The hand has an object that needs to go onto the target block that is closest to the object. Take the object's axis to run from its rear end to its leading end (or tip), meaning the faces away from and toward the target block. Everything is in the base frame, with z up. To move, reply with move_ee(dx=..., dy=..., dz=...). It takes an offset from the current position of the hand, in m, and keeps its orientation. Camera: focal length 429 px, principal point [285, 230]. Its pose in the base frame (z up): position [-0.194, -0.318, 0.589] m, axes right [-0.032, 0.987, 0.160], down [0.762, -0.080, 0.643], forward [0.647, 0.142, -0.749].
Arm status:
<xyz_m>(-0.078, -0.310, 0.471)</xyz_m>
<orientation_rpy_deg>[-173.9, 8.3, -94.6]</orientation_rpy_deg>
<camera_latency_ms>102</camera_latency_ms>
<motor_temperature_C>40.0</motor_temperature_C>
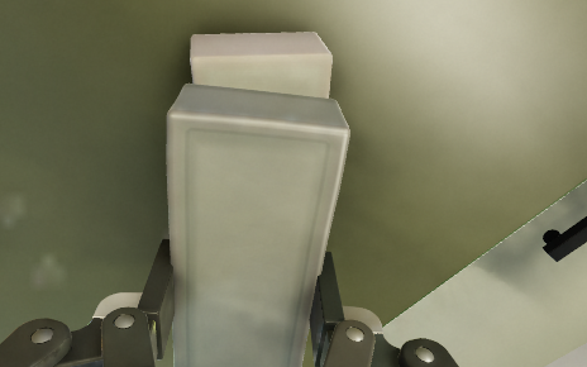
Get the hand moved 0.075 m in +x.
move_ee(dx=0.075, dy=0.000, dz=0.000)
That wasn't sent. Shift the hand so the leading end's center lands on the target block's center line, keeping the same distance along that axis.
move_ee(dx=-0.006, dy=0.009, dz=0.000)
